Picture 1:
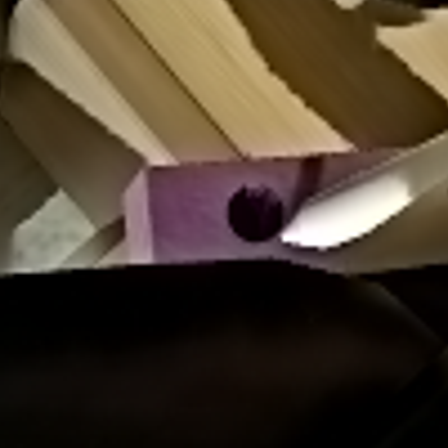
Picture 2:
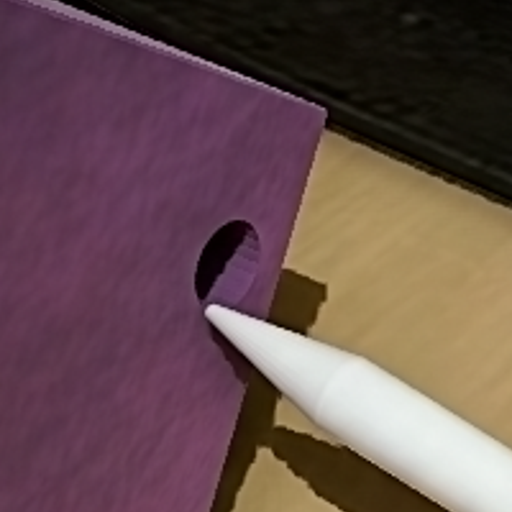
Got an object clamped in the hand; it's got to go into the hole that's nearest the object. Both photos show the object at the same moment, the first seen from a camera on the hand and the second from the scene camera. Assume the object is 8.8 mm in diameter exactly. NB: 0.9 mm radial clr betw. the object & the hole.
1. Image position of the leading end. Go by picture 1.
(284,237)
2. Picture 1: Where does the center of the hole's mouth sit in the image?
(256,213)
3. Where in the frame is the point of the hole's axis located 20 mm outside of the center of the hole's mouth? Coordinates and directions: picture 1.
(280,200)
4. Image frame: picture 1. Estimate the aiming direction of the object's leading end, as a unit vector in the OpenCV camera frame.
[-0.47, 0.28, 0.84]
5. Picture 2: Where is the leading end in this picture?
(208,309)
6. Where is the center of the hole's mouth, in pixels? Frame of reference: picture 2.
(228,266)
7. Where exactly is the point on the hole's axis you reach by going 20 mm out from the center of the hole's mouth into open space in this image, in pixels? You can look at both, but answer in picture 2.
(388,334)
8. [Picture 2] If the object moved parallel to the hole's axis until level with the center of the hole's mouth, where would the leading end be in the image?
(189,301)
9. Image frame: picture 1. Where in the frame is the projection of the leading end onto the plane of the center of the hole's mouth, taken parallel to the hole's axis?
(281,238)
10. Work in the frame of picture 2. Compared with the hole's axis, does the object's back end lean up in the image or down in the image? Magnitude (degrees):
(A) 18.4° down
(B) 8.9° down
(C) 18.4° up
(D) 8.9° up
B
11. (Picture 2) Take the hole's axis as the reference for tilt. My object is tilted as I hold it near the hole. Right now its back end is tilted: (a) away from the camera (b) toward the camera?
a
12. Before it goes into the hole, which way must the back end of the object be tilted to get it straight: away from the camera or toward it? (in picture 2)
The back end must be tilted 4.8° toward the camera.
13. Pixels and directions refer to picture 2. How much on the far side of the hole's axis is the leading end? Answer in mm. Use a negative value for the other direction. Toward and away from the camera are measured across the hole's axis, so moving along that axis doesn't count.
-4.0
